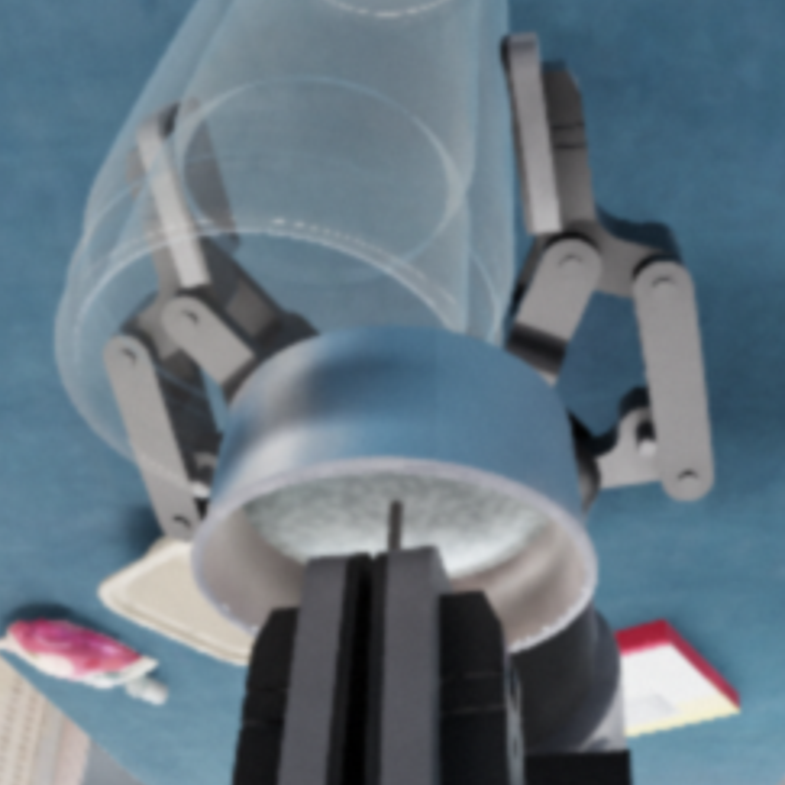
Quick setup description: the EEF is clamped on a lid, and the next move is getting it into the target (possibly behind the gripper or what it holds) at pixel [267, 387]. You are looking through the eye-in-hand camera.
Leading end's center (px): [398, 447]
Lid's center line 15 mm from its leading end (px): [394, 540]
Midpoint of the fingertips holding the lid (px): [389, 639]
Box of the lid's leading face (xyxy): [227, 323, 570, 539]
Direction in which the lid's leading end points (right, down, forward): [-0.01, -0.86, 0.52]
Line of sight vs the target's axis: 50°
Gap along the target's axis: 5 mm
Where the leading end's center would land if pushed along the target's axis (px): [400, 420]
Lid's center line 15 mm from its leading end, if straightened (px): [391, 540]
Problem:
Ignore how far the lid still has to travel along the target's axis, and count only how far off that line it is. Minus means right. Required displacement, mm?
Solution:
19 mm
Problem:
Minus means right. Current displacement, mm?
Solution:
-19 mm
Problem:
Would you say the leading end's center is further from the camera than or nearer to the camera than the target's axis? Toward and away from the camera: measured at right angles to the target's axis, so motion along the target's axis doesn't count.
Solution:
Further
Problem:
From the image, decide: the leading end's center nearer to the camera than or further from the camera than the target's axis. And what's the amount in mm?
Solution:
Further, 3 mm
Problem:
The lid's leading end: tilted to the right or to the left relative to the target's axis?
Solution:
Left
